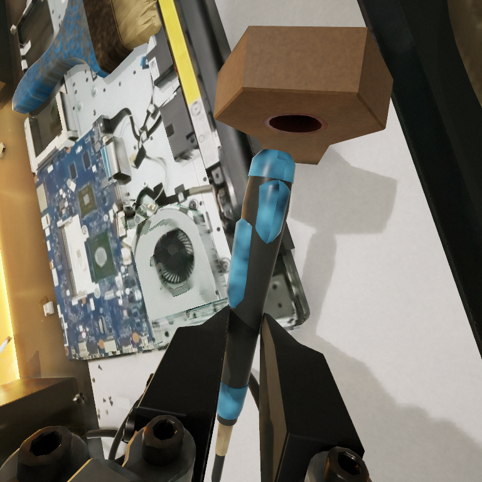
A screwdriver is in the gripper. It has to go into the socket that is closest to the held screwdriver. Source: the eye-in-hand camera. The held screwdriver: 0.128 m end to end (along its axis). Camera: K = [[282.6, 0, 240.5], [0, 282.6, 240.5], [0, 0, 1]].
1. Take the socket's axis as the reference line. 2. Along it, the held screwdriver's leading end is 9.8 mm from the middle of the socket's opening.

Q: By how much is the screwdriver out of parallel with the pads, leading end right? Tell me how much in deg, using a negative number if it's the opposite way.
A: 0

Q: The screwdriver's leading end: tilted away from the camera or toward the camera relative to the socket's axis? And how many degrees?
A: Toward, 1°
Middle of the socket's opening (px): (295, 124)
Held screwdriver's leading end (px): (275, 153)
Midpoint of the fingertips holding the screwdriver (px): (245, 314)
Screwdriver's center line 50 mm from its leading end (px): (249, 296)
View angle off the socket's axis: 73°
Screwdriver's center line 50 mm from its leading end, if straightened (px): (257, 298)
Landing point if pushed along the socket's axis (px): (279, 122)
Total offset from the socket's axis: 5 mm
